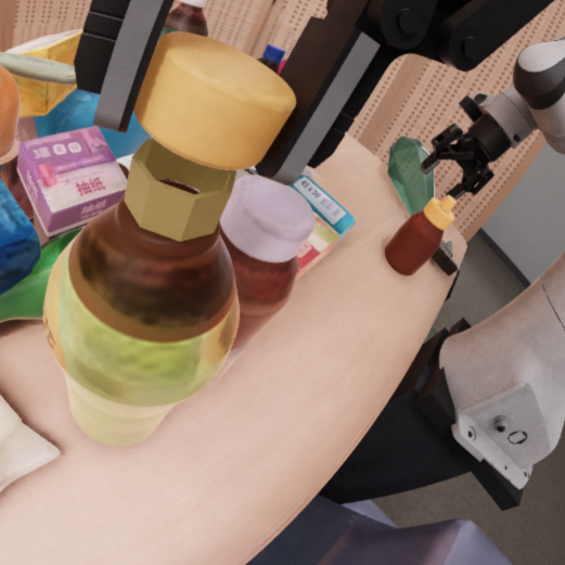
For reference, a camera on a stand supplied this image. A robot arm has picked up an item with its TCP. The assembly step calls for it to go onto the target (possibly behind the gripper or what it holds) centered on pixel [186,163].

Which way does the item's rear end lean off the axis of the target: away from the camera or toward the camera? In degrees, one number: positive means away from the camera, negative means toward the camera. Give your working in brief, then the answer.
Leading end at [199, 126]
10 mm back along its center line: [218, 88]
If it were straight, that would be at [213, 85]
The difference has a component of 0.6 px toward the camera
At about 1.38 px/mm, that's 0.6 / 1.38 = 0.4 mm
Its rear end leans asin(0.4 / 10) = 2° that way, so its leading end points away from the camera
=> -2
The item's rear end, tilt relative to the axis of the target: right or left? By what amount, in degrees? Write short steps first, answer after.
Leading end at [199, 126]
10 mm back along its center line: [218, 88]
If it were straight, that would be at [213, 85]
The difference has a component of 5.7 px right
At about 4.87 px/mm, that's 5.7 / 4.87 = 1.2 mm
Its rear end leans asin(1.2 / 10) = 7° that way, so its leading end points left
=> right, 7 deg
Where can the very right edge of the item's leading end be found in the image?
[261, 155]
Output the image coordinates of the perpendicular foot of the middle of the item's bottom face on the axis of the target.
[199, 126]
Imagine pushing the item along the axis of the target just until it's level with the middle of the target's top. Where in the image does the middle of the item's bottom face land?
[186, 163]
